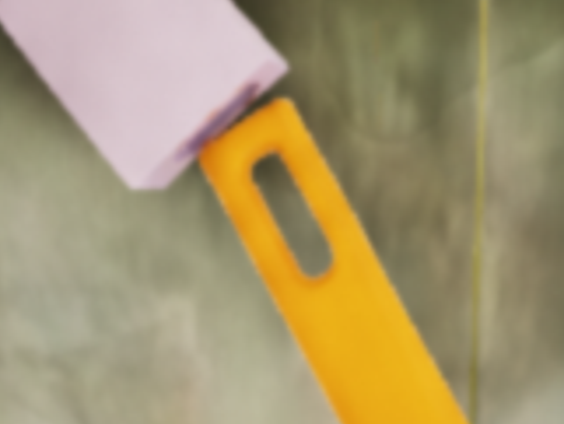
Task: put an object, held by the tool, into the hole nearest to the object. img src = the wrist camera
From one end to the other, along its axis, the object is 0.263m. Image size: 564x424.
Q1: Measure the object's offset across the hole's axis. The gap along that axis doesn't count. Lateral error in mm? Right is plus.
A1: 3.2 mm
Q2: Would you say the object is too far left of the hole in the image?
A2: No
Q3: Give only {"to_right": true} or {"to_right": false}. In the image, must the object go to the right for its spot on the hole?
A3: {"to_right": false}
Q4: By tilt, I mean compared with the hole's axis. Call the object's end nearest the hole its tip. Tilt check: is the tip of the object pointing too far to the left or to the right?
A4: right
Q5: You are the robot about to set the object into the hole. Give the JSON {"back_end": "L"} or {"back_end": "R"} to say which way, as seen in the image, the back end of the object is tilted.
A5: {"back_end": "L"}
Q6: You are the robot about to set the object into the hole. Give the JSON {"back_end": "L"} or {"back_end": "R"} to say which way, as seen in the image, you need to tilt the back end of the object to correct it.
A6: {"back_end": "R"}
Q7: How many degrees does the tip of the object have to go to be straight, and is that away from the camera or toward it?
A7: 8°, toward the camera
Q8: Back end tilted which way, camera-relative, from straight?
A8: Toward the camera.
